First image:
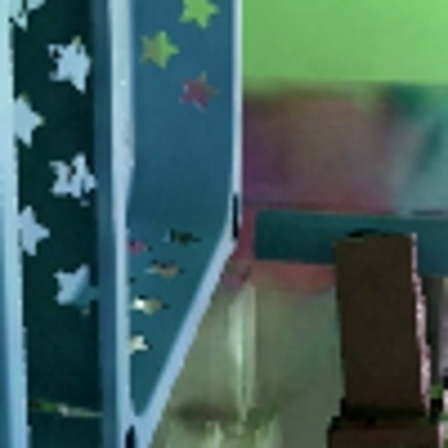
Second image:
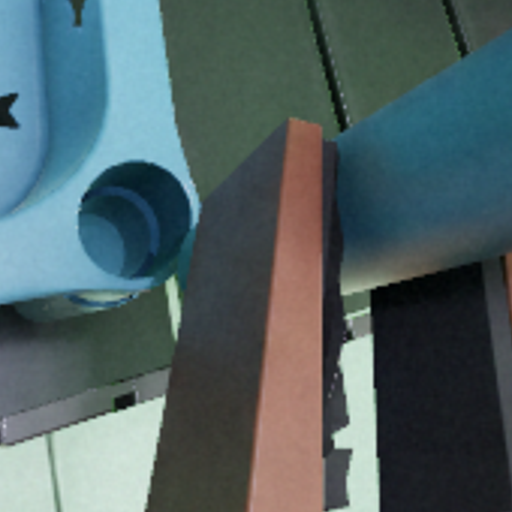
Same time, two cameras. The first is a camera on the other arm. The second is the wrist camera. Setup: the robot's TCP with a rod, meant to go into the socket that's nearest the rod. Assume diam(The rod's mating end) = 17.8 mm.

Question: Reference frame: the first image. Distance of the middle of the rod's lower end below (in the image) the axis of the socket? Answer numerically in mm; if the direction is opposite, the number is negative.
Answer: +5.5
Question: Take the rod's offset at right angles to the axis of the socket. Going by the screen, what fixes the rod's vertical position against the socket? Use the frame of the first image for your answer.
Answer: Bring it higher
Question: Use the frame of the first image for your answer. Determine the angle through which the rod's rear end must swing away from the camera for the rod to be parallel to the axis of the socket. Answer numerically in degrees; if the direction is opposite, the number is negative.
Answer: -1
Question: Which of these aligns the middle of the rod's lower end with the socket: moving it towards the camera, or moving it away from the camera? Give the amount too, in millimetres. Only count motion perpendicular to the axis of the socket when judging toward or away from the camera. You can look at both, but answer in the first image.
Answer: towards, 15.5 mm
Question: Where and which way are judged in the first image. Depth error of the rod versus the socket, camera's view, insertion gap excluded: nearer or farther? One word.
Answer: farther
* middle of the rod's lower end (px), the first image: [254, 234]
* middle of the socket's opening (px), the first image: [235, 216]
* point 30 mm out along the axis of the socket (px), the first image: [323, 222]
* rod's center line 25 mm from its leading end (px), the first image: [326, 239]
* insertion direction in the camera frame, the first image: [-0.98, -0.07, 0.16]
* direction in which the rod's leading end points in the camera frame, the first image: [-0.99, -0.07, 0.15]
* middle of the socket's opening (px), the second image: [137, 217]
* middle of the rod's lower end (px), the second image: [225, 266]
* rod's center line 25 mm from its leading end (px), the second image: [293, 237]
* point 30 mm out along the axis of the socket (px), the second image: [201, 170]
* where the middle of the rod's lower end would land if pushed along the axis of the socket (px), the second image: [214, 271]
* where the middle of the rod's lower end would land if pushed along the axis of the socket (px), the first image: [240, 233]
